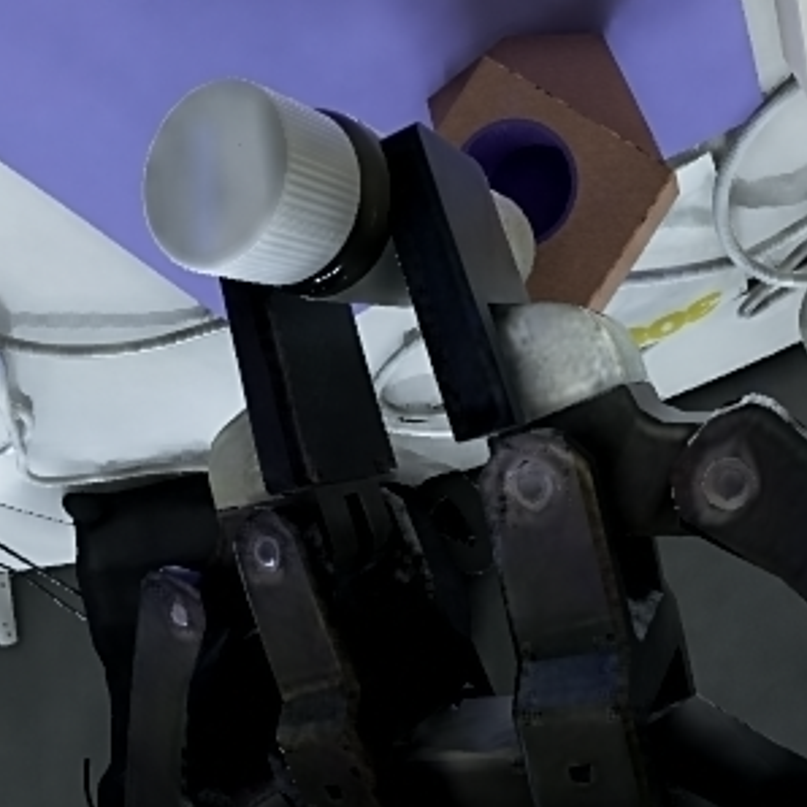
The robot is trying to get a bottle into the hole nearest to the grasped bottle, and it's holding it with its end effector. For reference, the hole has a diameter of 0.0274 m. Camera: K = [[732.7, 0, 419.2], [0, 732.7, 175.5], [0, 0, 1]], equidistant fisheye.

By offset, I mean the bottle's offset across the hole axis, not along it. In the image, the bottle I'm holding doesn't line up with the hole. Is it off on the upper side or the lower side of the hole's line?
lower
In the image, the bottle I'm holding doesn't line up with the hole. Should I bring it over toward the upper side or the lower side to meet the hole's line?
upper
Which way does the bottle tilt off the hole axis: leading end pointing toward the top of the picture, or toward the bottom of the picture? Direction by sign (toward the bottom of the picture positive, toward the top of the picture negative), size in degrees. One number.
5
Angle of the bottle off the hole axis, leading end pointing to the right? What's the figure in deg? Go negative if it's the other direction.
5
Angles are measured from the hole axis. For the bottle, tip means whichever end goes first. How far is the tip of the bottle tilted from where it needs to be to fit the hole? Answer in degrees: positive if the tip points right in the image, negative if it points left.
+5°
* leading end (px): (480,252)
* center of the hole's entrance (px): (512,183)
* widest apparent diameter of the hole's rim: 120 px
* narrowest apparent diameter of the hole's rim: 114 px
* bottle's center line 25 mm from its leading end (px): (425,236)
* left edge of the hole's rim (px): (455,186)
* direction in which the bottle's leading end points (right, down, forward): [0.44, 0.20, 0.88]
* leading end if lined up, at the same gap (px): (482,169)
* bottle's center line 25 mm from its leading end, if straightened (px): (436,248)
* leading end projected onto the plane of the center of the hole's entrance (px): (510,255)
